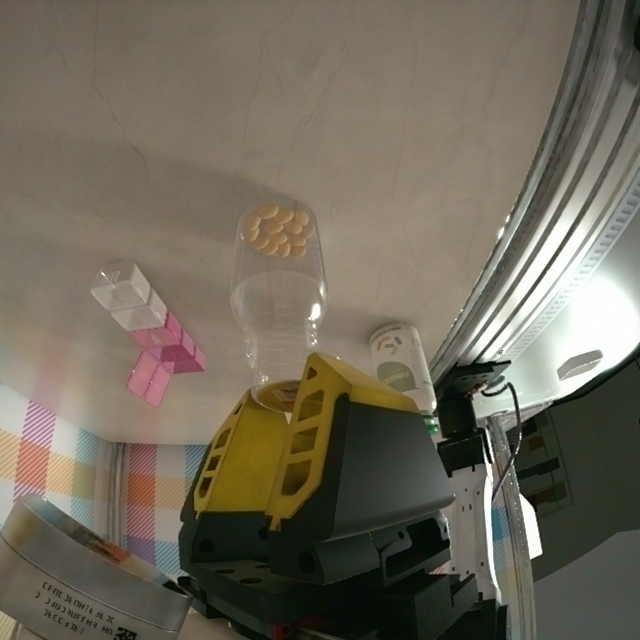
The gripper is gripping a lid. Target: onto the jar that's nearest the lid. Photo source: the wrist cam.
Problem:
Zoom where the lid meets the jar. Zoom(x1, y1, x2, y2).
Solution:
zoom(230, 250, 420, 440)
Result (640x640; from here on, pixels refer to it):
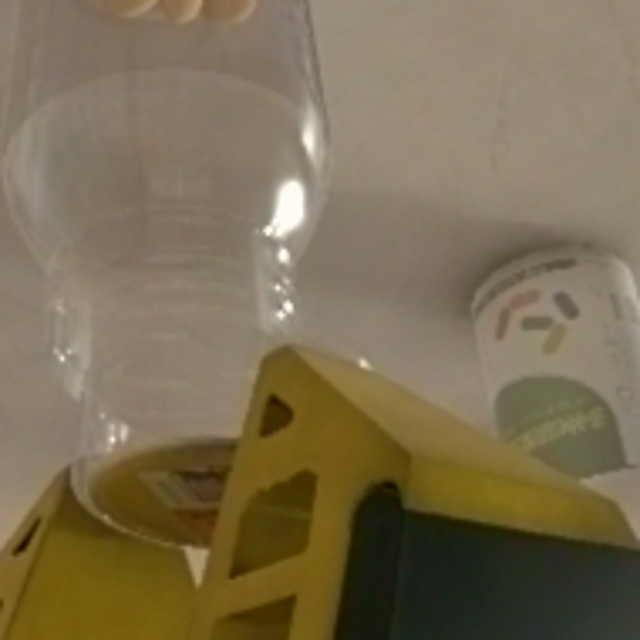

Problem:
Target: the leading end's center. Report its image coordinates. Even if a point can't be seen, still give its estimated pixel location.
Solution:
(234, 396)

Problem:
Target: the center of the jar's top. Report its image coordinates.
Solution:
(173, 368)

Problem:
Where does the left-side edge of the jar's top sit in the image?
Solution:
(49, 374)

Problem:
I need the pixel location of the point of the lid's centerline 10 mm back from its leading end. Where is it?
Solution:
(229, 467)

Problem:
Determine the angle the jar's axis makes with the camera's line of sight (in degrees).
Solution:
63°

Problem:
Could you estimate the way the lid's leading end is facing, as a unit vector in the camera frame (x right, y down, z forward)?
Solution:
[0.03, -0.80, 0.59]

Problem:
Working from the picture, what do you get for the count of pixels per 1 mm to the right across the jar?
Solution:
7.5

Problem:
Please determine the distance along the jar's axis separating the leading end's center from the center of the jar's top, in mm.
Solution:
6.1 mm

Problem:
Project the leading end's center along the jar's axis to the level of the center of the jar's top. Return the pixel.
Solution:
(231, 354)

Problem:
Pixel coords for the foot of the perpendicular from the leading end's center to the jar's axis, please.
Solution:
(175, 409)

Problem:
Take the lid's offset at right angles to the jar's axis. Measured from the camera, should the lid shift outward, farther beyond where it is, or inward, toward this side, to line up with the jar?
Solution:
Outward

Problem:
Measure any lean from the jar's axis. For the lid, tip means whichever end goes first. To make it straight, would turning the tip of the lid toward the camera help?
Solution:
Yes

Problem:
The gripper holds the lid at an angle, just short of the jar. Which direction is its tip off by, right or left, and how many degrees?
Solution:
Right, 7 degrees

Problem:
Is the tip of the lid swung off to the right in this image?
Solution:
Yes.
